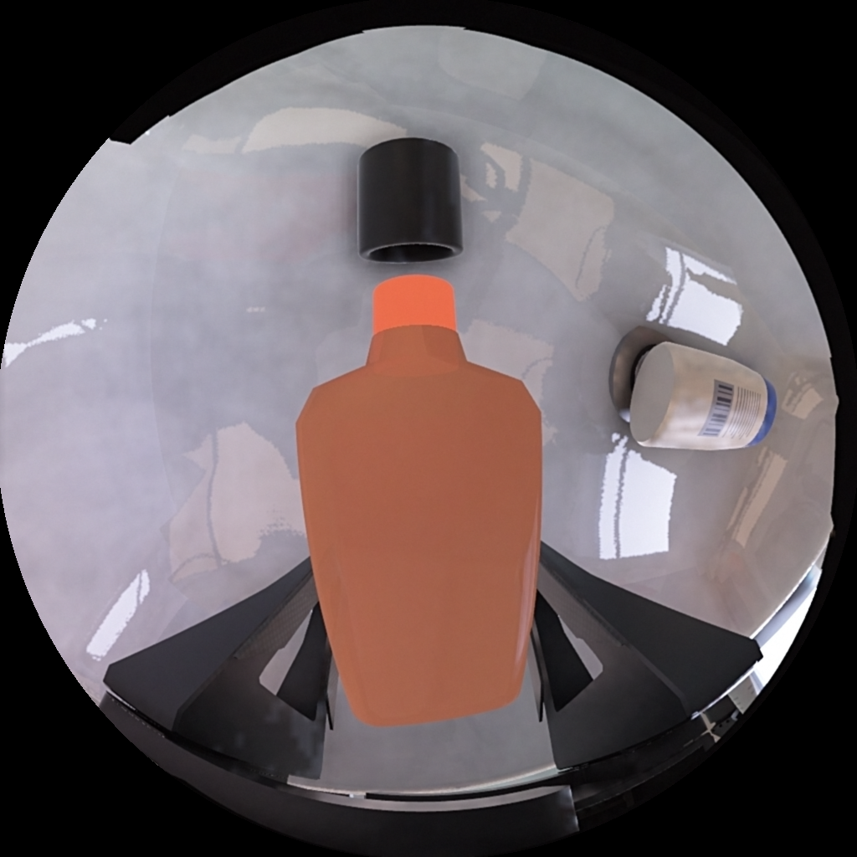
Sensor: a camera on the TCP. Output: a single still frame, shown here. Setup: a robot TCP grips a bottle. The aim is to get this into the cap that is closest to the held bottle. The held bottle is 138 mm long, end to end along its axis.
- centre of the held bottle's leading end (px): [413, 292]
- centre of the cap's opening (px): [411, 254]
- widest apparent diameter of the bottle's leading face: 80 px
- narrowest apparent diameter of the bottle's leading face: 32 px
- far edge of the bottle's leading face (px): [413, 307]
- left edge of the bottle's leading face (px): [373, 295]
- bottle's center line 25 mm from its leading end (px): [416, 377]
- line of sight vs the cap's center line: 77.6°
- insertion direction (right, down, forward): [-0.03, -0.93, -0.36]
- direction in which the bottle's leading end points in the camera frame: [-0.05, -1.00, -0.02]
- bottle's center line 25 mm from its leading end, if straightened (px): [416, 376]
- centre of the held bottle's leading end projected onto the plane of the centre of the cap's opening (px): [412, 252]

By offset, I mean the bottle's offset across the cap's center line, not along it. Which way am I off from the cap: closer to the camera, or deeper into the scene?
Closer to the camera.

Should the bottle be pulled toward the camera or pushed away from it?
pushed

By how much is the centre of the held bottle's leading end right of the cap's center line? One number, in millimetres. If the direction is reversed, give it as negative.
0.3

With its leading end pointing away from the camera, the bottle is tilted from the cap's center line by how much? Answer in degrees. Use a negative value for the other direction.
19.8

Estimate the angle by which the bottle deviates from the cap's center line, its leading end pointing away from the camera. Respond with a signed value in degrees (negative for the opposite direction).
19.8
